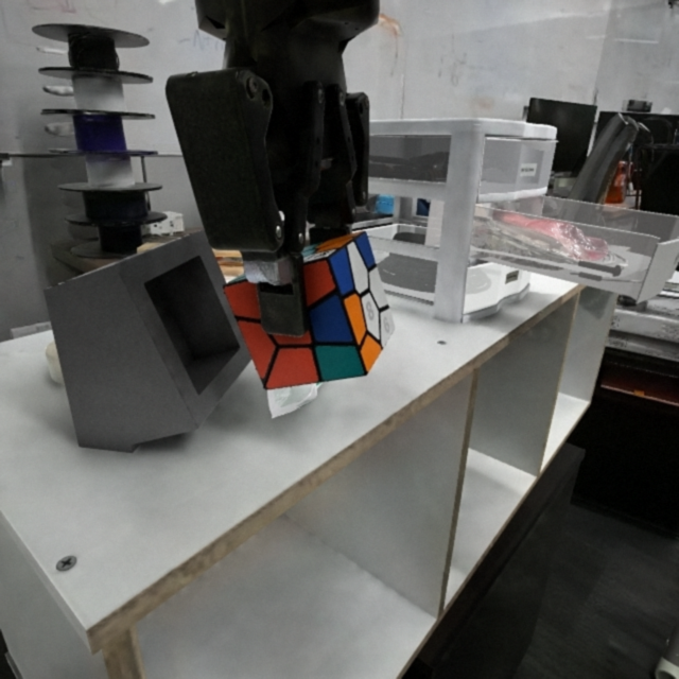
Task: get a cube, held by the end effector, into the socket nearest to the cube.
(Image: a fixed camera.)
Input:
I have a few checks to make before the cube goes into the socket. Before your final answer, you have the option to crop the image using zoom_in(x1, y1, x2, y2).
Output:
zoom_in(80, 170, 440, 530)
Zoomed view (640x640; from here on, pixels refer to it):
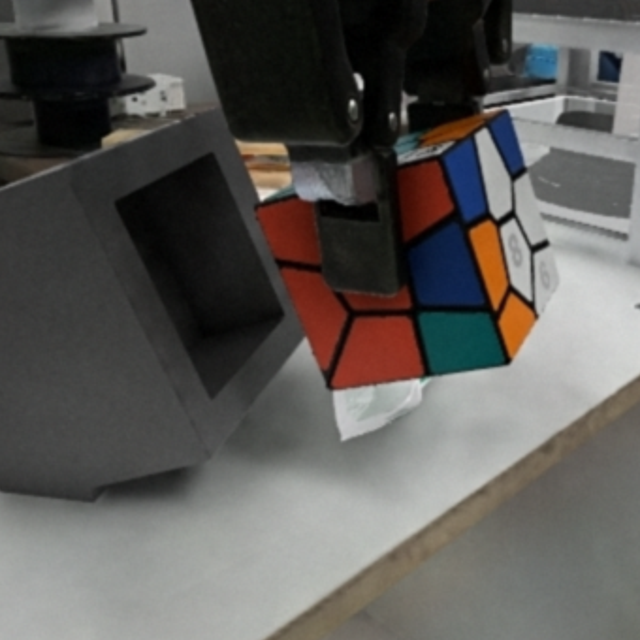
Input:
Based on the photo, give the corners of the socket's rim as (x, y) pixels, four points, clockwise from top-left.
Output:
(113, 201), (213, 151), (285, 316), (211, 401)
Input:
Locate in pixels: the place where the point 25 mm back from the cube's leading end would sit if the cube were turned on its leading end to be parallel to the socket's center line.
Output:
(412, 244)
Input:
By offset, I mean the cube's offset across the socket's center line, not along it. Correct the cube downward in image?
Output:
No
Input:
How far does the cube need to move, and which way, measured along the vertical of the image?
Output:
10.3 mm toward the top
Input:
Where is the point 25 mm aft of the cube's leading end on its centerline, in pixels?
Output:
(408, 249)
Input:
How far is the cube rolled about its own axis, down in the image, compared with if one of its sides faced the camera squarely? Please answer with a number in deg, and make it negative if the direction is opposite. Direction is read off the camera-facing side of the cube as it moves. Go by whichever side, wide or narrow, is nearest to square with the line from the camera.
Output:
+15
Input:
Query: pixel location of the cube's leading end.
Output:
(337, 265)
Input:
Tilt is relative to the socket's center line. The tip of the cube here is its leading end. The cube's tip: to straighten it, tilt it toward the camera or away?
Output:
Toward, by 10°.
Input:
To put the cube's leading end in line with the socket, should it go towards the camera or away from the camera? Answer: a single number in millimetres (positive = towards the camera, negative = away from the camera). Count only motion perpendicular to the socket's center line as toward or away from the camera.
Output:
+2.5
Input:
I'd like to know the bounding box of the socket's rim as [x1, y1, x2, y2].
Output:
[113, 151, 285, 401]
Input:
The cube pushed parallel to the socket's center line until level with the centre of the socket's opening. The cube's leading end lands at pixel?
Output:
(226, 297)
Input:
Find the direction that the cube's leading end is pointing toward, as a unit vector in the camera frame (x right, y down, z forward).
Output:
[-0.89, 0.17, 0.42]
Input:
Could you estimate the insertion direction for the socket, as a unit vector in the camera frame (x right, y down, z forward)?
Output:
[-0.93, 0.25, 0.26]
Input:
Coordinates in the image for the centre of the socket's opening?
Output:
(212, 267)
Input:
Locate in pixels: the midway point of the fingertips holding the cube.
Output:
(415, 263)
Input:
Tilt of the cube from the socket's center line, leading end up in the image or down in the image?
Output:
up
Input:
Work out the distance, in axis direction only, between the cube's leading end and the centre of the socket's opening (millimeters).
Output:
39.4
